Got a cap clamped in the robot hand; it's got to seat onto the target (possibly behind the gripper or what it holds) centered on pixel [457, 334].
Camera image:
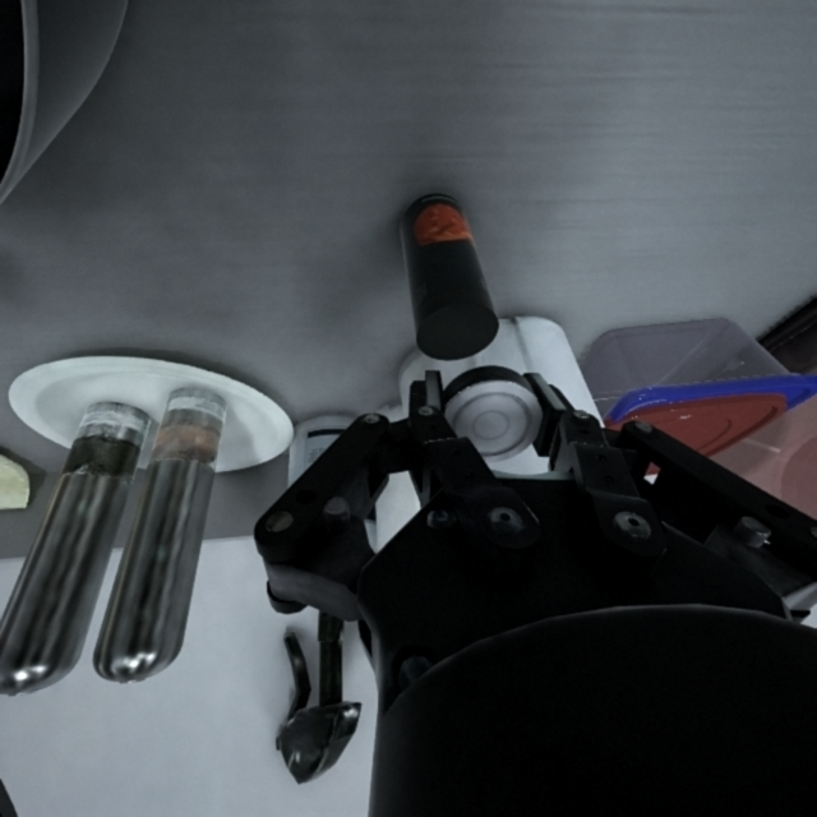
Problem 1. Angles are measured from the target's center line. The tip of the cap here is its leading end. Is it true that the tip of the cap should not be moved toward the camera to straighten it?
No
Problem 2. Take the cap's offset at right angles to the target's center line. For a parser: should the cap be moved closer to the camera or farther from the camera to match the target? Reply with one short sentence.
It should be moved closer to the camera.
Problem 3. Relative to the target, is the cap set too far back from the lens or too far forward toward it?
Too far back from the lens, 1.8 mm.
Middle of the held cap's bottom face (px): (485, 407)
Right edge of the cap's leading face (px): (533, 396)
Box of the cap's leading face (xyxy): [438, 365, 533, 443]
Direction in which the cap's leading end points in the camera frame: [0.01, -0.57, 0.82]
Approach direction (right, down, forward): [-0.10, -0.86, 0.51]
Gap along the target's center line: 41.4 mm
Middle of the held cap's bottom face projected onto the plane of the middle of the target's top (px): (467, 334)
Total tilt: 25.6°
